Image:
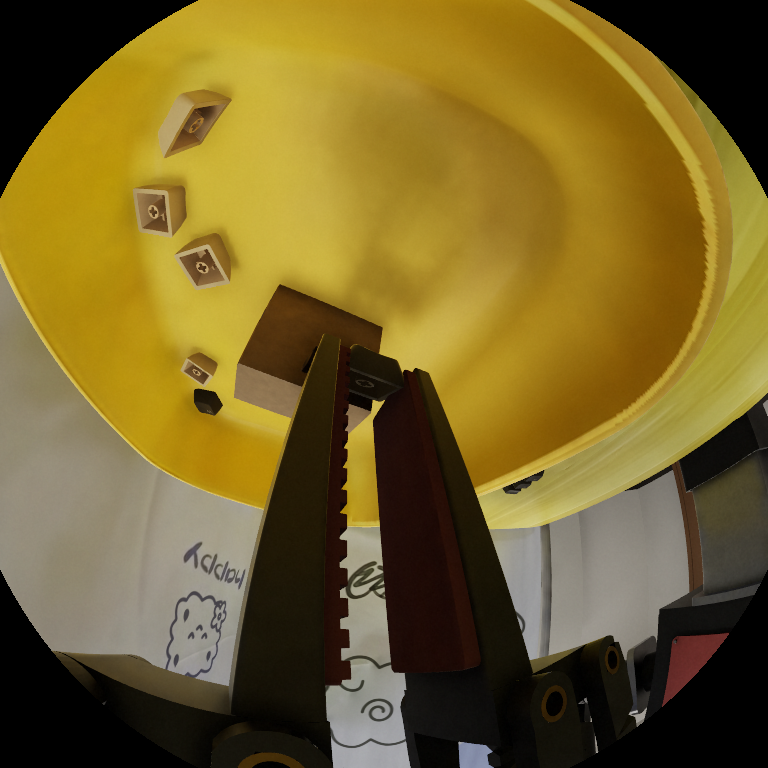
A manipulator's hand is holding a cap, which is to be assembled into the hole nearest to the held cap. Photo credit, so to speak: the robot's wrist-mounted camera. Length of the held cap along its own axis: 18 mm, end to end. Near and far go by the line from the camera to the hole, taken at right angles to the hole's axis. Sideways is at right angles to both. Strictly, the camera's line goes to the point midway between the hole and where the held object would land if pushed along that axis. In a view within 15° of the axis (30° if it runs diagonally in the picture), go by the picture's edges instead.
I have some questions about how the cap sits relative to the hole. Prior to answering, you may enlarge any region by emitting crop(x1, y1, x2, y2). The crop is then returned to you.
crop(240, 300, 430, 490)
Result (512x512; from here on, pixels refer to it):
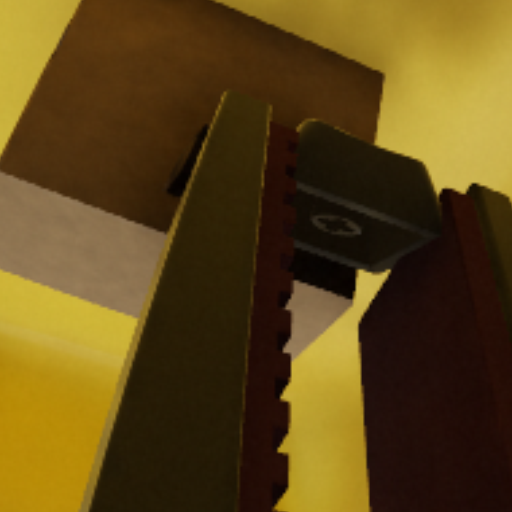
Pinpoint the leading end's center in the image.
(316, 212)
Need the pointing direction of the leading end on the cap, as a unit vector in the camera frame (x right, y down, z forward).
[-0.40, 0.22, 0.89]
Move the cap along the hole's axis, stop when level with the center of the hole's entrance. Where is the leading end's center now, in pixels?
(304, 228)
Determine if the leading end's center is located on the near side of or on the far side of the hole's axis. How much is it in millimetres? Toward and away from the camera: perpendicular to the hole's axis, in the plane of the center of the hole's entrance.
near side, 1.0 mm
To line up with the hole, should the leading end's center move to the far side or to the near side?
far side
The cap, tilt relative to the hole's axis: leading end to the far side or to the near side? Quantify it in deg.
far side, 17°
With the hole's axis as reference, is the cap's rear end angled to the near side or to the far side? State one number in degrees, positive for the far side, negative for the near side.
-17
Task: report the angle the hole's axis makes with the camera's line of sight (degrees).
38°
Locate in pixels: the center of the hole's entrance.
(251, 182)
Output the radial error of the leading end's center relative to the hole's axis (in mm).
8.4 mm
